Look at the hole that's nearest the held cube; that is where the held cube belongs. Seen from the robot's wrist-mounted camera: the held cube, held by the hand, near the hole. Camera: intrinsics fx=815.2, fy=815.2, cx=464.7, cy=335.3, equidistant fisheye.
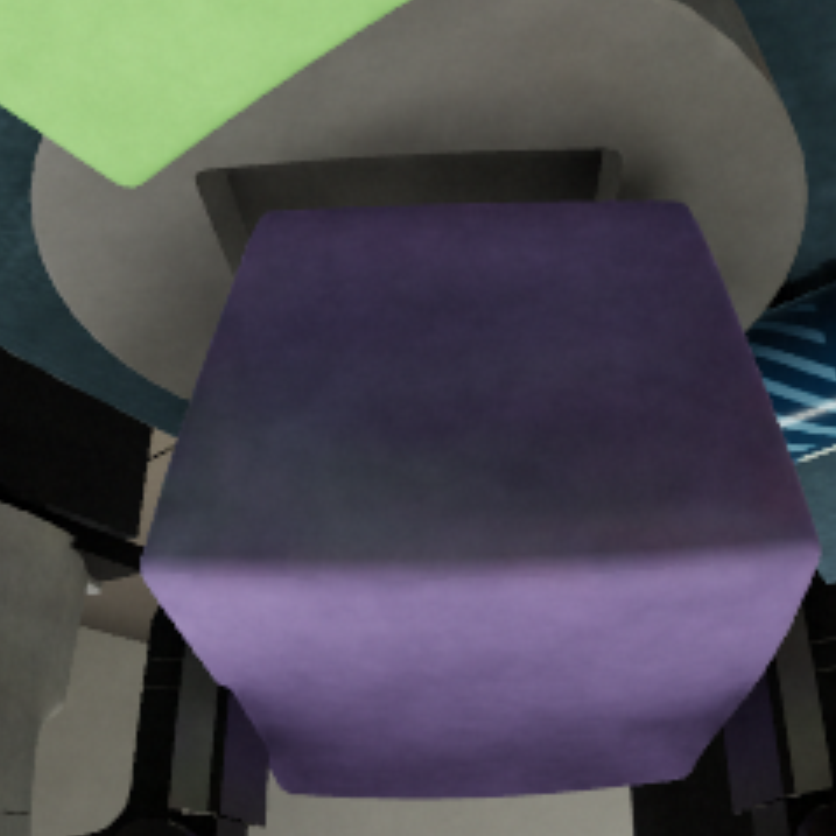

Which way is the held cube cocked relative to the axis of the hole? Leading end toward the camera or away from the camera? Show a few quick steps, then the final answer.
If it were straight, the held cube would be seen about 59° from end-on
It's seen about 42° from end-on
Its back end leans 59 - 42 = 17° toward the camera, so its leading end points away from the camera
=> Away
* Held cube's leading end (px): [477, 362]
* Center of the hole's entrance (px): [419, 285]
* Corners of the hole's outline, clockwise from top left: [190, 170], [625, 147], [583, 370], [279, 383]
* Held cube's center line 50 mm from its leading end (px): [484, 594]
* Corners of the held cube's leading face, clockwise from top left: [260, 206], [687, 196], [640, 477], [320, 485]
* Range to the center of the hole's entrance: 16.1 cm
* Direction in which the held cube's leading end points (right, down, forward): [-0.01, -0.64, 0.77]
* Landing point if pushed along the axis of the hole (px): [473, 284]
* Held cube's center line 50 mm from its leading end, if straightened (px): [491, 631]
